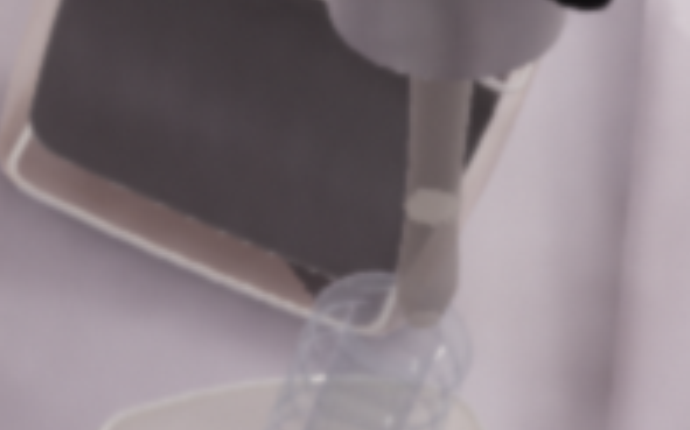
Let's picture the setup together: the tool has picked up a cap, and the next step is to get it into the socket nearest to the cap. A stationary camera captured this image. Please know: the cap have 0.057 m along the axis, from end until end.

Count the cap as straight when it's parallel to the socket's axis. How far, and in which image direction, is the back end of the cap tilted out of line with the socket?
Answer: 14° to the left
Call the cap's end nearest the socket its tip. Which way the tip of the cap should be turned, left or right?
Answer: It should be turned to the left.
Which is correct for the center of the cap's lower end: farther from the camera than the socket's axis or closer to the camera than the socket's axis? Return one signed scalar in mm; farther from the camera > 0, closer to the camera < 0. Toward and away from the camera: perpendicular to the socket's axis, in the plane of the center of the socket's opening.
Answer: -0.2
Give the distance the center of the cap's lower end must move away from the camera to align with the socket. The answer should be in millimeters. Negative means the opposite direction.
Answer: 0.2
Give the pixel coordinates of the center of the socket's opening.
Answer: (396,325)
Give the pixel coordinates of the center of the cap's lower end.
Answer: (424,319)
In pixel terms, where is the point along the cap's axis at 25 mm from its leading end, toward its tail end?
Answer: (445,31)
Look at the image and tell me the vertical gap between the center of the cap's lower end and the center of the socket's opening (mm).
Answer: 1.7 mm
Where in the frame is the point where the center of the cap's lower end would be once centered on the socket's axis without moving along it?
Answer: (403,308)
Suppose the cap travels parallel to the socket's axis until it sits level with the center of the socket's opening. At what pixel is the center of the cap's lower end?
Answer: (417,336)
